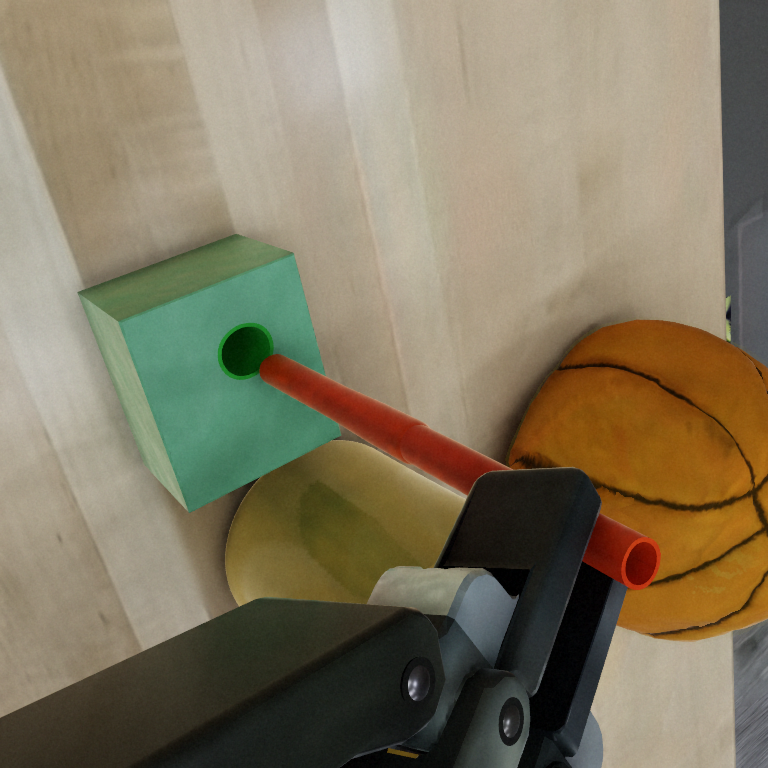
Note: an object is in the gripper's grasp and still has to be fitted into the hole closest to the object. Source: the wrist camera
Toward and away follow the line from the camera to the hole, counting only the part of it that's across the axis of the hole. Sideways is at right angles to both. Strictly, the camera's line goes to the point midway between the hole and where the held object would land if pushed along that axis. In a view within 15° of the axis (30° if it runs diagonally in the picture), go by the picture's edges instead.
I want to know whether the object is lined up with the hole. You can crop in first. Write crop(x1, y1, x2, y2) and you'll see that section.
crop(150, 280, 310, 440)
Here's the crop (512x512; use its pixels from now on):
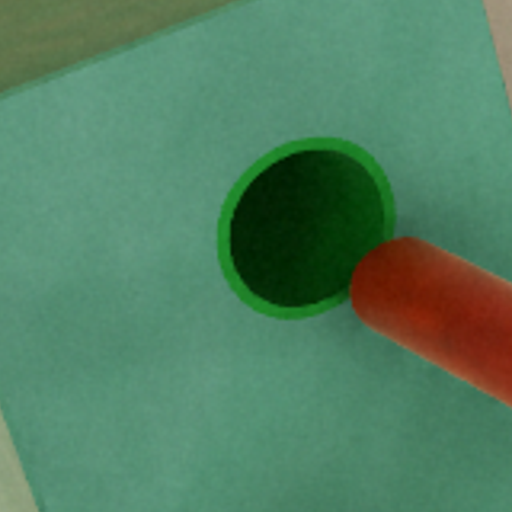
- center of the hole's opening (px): (307, 228)
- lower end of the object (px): (399, 285)
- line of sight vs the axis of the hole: 29 degrees
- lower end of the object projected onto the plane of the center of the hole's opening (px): (383, 275)
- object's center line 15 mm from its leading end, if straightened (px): (473, 328)

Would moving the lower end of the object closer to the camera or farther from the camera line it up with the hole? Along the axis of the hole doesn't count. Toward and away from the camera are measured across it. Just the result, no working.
closer

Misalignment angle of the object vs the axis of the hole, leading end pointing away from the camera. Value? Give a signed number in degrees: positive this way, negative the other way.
6
